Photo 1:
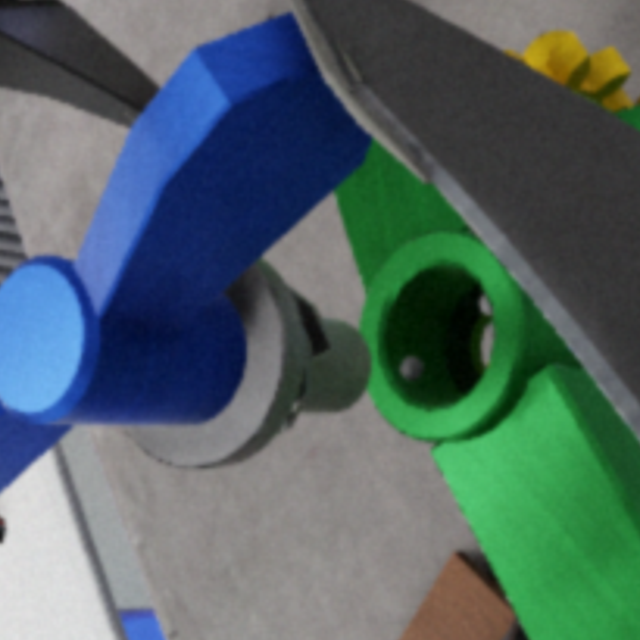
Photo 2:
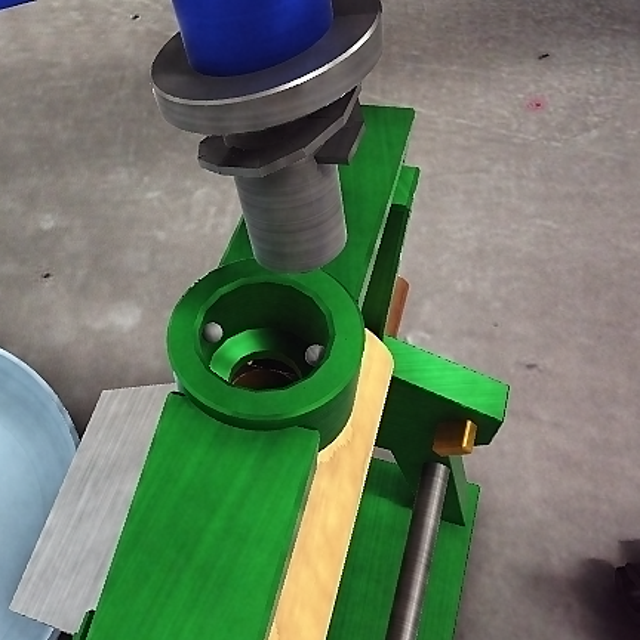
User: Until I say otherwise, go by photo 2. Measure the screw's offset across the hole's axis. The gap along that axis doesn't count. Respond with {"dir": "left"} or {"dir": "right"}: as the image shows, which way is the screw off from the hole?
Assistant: {"dir": "right"}

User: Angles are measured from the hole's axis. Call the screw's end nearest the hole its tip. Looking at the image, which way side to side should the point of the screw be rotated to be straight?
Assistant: Left

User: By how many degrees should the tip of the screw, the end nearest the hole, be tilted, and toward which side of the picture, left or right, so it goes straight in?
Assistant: 8° to the left

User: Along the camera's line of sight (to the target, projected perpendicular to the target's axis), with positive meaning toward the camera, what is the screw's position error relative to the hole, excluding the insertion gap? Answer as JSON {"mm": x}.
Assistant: {"mm": -2.1}

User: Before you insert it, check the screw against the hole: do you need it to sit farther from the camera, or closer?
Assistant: Closer

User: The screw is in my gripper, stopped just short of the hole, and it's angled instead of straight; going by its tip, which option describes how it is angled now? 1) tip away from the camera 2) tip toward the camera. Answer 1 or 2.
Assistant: 2

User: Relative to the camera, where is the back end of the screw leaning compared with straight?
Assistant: Away from the camera
